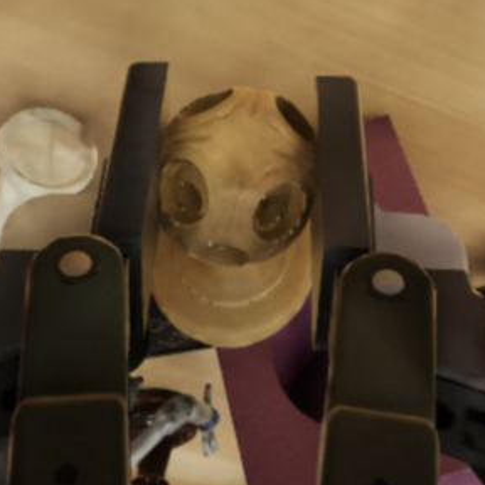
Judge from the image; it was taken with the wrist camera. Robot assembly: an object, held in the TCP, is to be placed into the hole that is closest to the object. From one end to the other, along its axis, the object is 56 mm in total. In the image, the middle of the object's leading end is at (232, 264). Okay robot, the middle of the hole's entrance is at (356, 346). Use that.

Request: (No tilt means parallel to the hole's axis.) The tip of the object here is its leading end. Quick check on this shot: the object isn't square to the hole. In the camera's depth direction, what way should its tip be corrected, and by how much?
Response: Toward the camera, 14°

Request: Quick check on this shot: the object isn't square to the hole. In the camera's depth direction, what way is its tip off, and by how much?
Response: Away from the camera, 14°

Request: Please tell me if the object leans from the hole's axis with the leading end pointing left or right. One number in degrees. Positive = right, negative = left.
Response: -7

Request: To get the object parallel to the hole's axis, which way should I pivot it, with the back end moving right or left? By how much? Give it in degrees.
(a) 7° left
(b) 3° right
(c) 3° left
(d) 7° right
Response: a
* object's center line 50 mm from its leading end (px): (240, 160)
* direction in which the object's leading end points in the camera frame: [-0.05, 0.52, 0.85]
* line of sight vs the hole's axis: 27°
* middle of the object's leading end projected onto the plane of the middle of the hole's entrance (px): (255, 355)
